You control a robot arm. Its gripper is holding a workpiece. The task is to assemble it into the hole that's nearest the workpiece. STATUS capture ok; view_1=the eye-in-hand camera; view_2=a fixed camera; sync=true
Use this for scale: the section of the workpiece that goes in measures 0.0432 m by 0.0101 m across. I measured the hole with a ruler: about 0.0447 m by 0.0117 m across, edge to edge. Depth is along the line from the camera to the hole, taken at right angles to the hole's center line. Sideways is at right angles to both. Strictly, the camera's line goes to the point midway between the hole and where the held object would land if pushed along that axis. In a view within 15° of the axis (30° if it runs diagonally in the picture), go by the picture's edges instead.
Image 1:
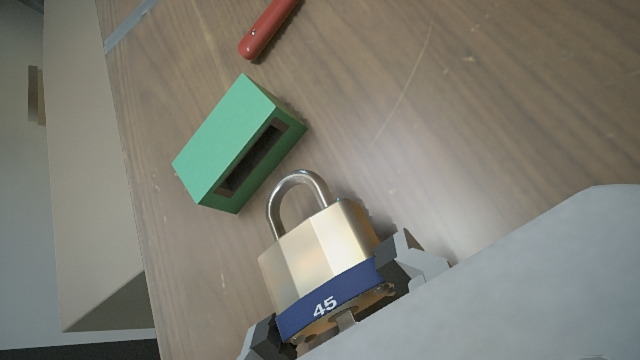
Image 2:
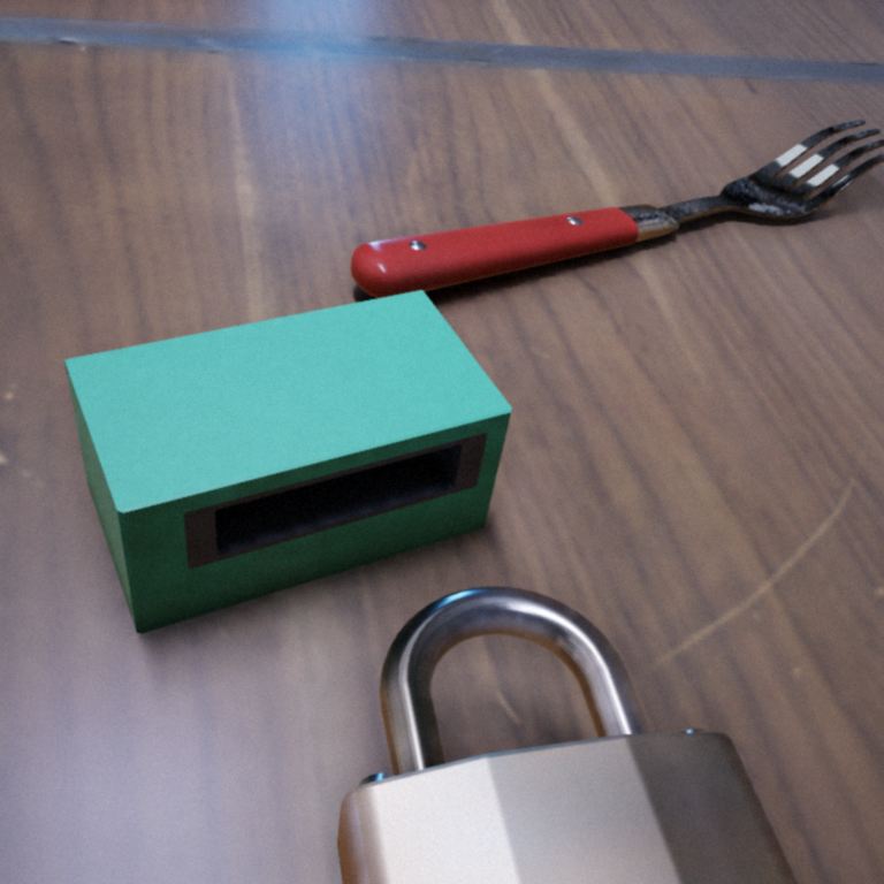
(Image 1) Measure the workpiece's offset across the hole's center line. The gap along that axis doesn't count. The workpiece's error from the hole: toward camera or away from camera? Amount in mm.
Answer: Toward camera, 8.6 mm.
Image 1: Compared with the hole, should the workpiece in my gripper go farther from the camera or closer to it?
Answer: It should go farther from the camera.
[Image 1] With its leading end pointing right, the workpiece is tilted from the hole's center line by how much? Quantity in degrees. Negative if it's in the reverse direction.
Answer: +14
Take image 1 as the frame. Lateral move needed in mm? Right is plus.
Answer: -7.3 mm
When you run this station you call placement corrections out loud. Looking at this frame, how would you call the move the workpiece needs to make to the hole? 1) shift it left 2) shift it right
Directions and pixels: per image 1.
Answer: 1
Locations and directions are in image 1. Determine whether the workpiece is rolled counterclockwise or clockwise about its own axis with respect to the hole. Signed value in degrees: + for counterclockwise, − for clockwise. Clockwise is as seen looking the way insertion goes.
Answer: 0
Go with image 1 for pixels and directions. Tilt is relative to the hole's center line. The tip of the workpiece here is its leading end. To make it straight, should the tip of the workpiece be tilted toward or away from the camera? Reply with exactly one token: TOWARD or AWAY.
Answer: AWAY
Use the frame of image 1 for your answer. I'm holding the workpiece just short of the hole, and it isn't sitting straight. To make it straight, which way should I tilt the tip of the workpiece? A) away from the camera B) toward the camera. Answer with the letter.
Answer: A
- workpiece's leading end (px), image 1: [284, 176]
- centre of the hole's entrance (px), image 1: [251, 159]
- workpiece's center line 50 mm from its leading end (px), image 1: [322, 266]
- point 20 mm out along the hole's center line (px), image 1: [269, 181]
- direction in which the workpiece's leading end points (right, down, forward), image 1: [-0.38, -0.78, 0.50]
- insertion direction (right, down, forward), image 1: [-0.57, -0.62, 0.54]
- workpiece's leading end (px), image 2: [478, 592]
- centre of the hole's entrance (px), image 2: [343, 498]
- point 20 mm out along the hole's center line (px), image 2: [391, 586]
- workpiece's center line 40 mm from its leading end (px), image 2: [553, 845]
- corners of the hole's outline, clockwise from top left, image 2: [214, 510], [462, 443], [454, 488], [217, 556]
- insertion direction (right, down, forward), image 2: [-0.44, -0.66, 0.60]
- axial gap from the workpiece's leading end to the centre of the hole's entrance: 29.8 mm
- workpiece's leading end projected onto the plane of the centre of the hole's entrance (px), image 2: [396, 460]
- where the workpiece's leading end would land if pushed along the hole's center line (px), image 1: [255, 142]
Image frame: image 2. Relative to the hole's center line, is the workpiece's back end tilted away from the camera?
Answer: no
